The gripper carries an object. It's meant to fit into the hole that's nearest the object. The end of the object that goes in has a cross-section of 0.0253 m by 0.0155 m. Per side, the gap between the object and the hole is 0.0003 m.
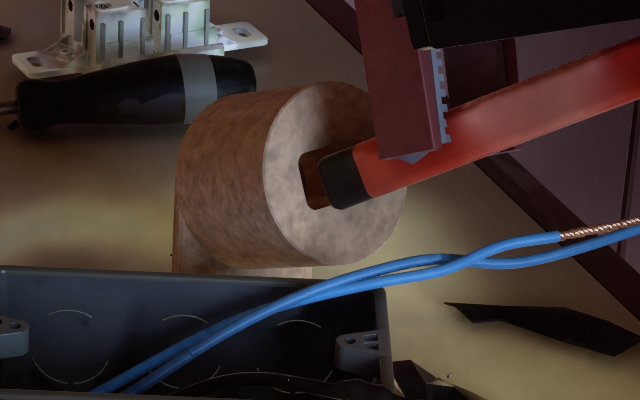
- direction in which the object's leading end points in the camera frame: [-0.71, 0.27, 0.65]
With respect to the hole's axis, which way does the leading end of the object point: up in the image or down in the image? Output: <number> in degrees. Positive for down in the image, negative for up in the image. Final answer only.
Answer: 12
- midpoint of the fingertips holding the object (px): [452, 150]
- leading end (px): [347, 178]
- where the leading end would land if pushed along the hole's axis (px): [339, 179]
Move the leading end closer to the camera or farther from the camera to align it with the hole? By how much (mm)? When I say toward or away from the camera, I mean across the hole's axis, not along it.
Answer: closer, 0.3 mm
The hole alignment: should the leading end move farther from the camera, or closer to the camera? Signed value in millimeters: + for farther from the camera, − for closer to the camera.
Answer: -0.3
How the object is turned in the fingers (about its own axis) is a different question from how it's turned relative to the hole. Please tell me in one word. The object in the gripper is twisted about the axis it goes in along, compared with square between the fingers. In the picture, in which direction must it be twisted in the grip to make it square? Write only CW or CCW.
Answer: CW
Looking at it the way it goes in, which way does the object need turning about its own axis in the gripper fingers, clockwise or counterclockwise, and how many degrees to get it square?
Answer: 13° clockwise
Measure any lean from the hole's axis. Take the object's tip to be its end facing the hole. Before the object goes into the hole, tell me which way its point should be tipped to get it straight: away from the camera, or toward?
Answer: Away
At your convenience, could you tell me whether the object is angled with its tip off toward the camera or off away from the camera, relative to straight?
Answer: Toward
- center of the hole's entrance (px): [337, 172]
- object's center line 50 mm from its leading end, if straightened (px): [466, 167]
